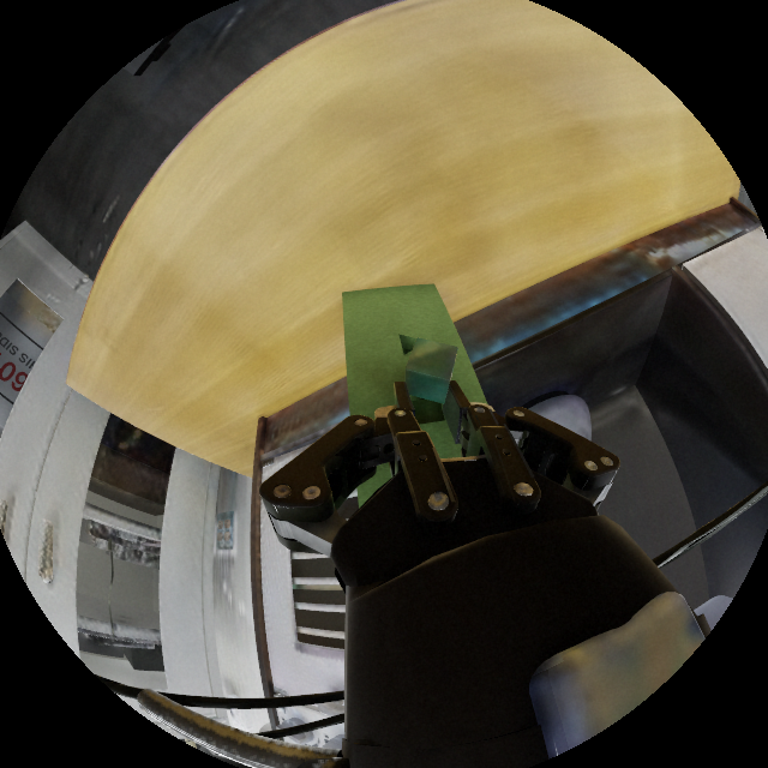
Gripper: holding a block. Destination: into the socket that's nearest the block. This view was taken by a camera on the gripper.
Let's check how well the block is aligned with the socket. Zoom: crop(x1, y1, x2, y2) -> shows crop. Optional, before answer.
crop(370, 310, 500, 440)
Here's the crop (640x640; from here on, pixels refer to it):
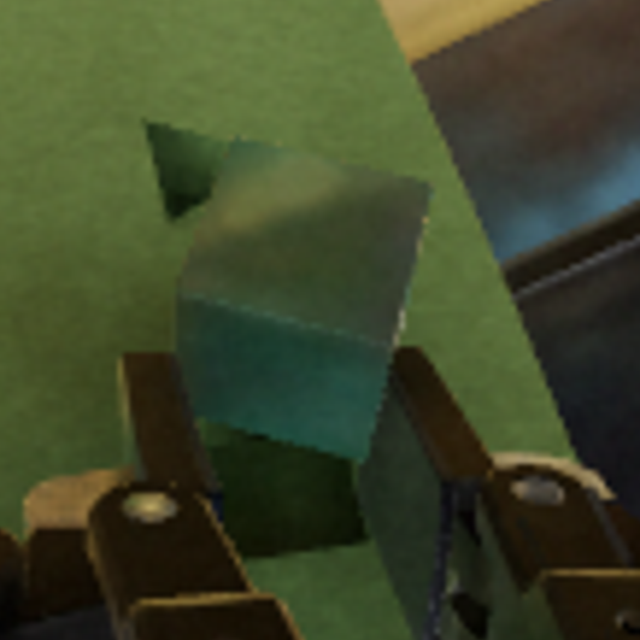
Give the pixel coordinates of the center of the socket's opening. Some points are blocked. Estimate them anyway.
[278, 465]
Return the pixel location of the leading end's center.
[293, 358]
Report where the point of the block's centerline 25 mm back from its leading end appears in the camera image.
[308, 235]
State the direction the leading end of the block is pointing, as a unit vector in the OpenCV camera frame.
[0.06, 0.56, 0.83]
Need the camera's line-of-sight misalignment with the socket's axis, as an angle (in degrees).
33 degrees
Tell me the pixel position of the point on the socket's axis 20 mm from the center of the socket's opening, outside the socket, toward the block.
[294, 378]
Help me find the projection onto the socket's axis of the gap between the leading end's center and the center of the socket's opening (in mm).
16.4 mm
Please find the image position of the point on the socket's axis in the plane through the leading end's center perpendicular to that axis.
[291, 395]
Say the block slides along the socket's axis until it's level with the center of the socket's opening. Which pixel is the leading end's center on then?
[281, 429]
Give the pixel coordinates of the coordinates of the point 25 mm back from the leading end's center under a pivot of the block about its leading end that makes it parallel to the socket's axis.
[314, 227]
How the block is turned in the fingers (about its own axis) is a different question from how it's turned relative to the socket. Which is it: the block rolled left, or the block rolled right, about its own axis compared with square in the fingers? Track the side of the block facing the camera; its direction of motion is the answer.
left
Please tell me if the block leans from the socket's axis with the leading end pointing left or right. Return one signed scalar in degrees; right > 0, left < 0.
+1
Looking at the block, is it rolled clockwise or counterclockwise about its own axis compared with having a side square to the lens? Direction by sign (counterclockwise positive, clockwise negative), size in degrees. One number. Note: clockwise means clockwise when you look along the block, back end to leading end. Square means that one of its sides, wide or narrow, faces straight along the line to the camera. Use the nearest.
-8
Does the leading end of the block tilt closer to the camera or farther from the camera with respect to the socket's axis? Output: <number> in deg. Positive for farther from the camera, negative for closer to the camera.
+3
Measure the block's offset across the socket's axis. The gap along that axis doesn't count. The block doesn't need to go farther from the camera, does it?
No, it doesn't.
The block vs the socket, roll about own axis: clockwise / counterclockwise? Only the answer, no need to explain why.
clockwise
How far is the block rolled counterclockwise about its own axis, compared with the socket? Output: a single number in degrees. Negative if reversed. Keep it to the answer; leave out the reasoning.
-28
